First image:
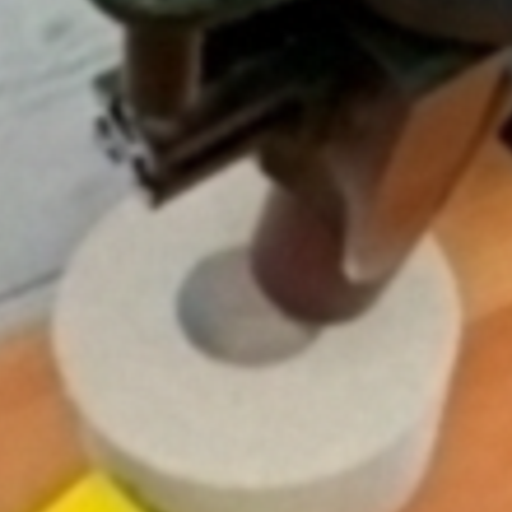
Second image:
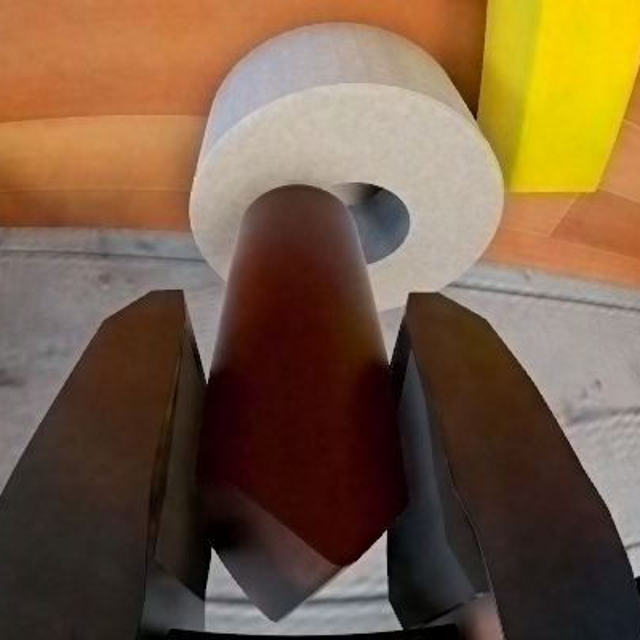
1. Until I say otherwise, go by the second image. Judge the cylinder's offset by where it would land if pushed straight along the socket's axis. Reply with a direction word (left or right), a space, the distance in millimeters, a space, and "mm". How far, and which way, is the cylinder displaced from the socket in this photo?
left 12.5 mm
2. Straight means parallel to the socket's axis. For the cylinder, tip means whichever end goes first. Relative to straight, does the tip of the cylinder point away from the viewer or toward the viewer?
away
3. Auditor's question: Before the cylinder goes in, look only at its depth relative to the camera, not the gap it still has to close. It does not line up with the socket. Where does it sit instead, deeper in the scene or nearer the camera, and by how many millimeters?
Nearer the camera, 5.1 mm
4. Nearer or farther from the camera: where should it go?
farther
